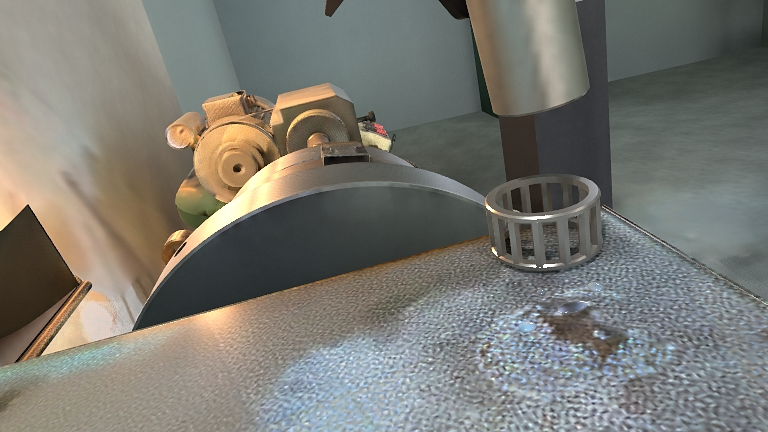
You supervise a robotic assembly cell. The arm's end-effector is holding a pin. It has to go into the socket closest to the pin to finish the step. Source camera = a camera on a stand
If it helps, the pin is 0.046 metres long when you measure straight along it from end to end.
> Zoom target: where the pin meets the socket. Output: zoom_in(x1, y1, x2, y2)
zoom_in(370, 0, 740, 370)
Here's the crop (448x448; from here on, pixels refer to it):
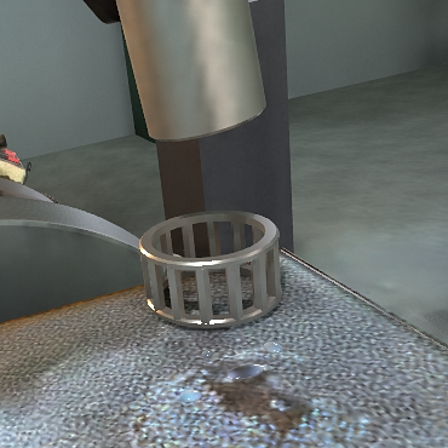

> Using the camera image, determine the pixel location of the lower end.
[206, 122]

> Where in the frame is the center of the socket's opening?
[206, 234]

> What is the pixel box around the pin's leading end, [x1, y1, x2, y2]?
[150, 102, 266, 143]

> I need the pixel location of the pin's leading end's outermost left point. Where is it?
[149, 136]

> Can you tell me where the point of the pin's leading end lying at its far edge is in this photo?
[204, 109]

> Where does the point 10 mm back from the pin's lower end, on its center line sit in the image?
[194, 65]

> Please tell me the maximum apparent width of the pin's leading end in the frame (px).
121

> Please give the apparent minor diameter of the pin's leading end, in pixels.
27

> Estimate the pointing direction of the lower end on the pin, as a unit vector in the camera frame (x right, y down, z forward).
[0.31, 0.88, 0.36]

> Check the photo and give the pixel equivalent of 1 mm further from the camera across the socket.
2.1

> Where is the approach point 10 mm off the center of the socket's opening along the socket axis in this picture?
[201, 183]

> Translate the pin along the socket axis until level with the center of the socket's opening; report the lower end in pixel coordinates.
[215, 229]

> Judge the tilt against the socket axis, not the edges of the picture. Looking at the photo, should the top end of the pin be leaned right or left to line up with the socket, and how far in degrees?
Right, 6°

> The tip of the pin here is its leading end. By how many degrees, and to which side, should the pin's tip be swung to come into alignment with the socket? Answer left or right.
6 degrees, left

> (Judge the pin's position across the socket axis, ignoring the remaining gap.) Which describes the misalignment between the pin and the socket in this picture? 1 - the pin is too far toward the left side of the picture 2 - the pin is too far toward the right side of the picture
2

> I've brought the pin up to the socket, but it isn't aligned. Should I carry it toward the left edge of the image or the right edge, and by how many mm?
The left edge, 1.8 mm

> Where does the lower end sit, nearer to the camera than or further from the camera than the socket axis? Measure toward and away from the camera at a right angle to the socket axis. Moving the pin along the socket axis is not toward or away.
further

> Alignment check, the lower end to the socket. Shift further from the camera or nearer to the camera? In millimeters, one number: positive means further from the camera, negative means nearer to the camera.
-1.9
